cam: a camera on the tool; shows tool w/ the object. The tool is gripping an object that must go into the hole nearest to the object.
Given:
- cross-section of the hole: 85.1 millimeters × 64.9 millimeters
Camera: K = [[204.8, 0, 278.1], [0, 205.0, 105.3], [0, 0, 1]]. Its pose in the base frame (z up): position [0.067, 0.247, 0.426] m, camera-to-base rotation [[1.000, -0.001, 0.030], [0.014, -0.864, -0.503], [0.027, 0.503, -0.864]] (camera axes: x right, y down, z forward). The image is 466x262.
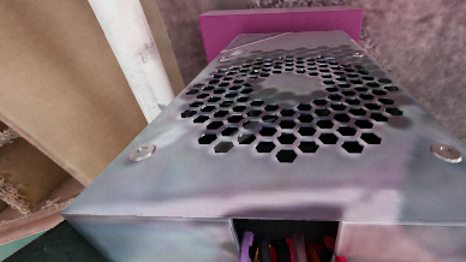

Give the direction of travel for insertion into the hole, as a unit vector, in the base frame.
[0.00, 0.00, -1.00]
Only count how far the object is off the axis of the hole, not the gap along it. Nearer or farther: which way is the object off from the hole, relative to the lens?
Nearer
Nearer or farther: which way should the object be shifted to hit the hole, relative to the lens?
Farther
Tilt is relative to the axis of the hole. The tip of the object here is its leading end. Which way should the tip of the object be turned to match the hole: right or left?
Left
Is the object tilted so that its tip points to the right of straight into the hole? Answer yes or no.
yes
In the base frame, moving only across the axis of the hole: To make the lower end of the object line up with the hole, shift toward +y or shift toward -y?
-y
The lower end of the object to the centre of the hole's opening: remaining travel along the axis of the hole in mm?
Unclear at this size: probably 5 to 26 mm. A closer look would help.
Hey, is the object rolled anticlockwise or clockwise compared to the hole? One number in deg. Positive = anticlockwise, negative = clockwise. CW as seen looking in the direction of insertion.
+1
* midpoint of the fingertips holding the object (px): (288, 190)
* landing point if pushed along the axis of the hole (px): (289, 65)
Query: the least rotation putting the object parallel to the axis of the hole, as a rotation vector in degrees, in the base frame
[-1, 5, 0]
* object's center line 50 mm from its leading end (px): (290, 97)
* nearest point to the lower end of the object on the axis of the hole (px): (291, 72)
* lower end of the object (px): (290, 70)
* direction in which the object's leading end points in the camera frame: [0.05, -0.52, 0.85]
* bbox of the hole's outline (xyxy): [240, 29, 340, 100]
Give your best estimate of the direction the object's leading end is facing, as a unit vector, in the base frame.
[0.08, 0.02, -1.00]
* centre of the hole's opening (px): (290, 68)
